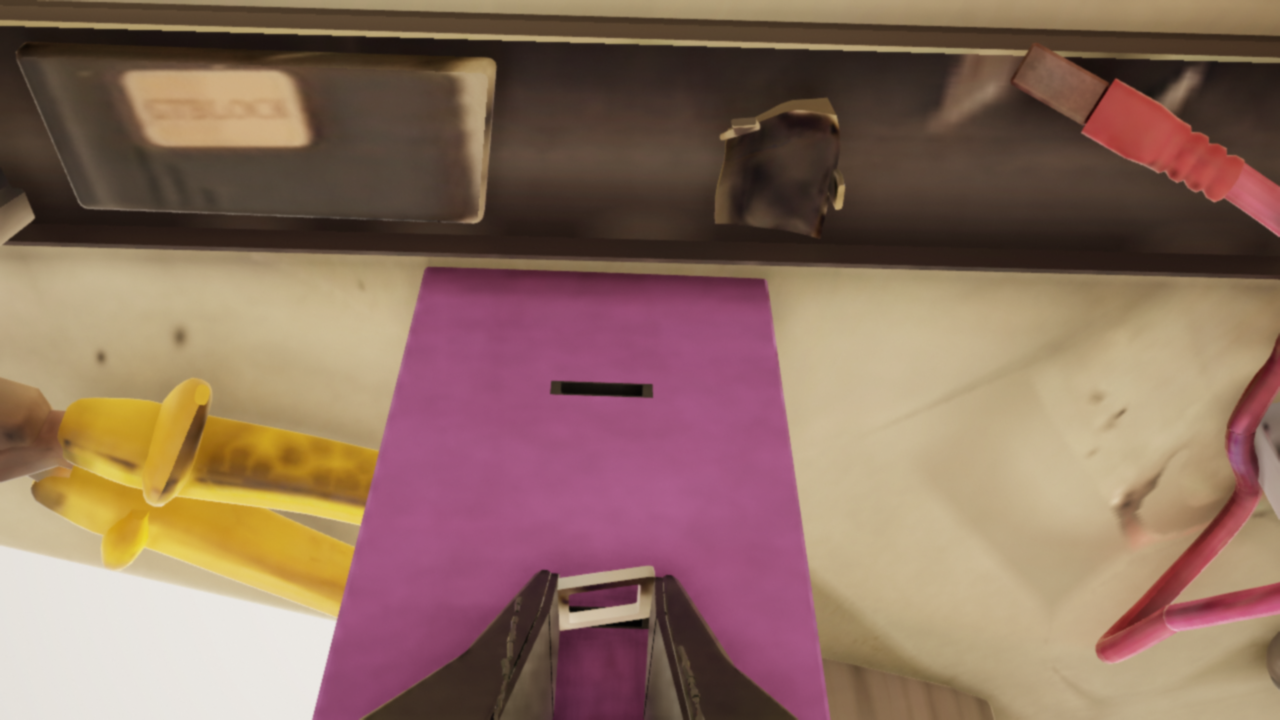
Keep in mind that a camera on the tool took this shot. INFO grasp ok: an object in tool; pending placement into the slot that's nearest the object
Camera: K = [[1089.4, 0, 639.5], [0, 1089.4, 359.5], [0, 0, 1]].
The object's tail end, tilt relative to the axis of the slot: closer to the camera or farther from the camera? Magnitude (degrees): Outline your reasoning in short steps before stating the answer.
If it were straight, the object would be seen about 35° from end-on
It's seen about 24° from end-on
Its tail end leans 35 - 24 = 11° closer to the camera, so its leading end points farther from the camera
Final answer: 11° closer

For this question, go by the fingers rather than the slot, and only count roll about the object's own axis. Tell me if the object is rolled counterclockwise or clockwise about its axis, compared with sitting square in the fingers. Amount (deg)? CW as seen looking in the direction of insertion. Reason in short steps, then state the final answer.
Across its leading end, its midline runs from [555, 626] to [650, 612]
Square in the fingers, that would run from [555, 616] to [651, 622]
So it's rolled about 13° counterclockwise
Final answer: 13° counterclockwise

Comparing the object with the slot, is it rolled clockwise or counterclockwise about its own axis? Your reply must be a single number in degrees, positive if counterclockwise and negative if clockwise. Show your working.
Across its leading end, its midline runs from [555, 626] to [650, 612]
Matched to the slot, that would run from [554, 617] to [651, 620]
So it's rolled about 11° counterclockwise
Final answer: 11

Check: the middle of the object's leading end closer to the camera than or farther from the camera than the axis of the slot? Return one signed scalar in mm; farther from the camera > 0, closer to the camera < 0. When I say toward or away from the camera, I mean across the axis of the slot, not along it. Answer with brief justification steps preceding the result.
Leading end at [603, 619], slot at [592, 617]
Gap along the axis ≈ 7.5 mm
Pushed straight in, it lands at [602, 649]
Its miss has a component of 32.2 px closer to the camera
Scale that way ≈ 5.74 px/mm
Offset = 32.2 / 5.74 = 5.6 mm
Final answer: -5.6
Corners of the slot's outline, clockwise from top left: [543, 607], [643, 610], [643, 626], [541, 624]
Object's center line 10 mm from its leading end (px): [604, 588]
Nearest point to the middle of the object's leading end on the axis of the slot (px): [593, 586]
